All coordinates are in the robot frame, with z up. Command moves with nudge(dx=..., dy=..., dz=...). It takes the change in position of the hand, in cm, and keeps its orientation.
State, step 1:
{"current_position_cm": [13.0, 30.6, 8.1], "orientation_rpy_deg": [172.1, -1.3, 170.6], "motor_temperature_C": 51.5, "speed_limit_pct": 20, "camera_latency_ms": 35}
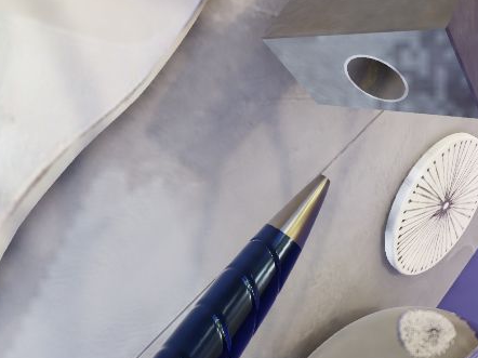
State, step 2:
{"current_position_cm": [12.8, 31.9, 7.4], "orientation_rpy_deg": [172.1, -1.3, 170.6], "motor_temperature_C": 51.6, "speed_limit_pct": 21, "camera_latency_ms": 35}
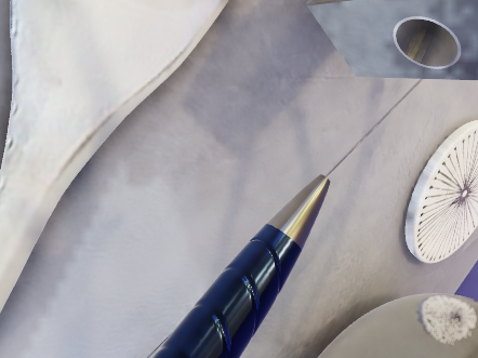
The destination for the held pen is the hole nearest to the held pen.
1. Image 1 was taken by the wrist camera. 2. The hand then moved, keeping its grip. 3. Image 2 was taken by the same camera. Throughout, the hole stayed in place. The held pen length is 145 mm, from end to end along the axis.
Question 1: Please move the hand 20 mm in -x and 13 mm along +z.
nudge(dx=-2.0, dy=0.0, dz=1.3)

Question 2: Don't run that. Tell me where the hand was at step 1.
[13.0, 30.6, 8.1]
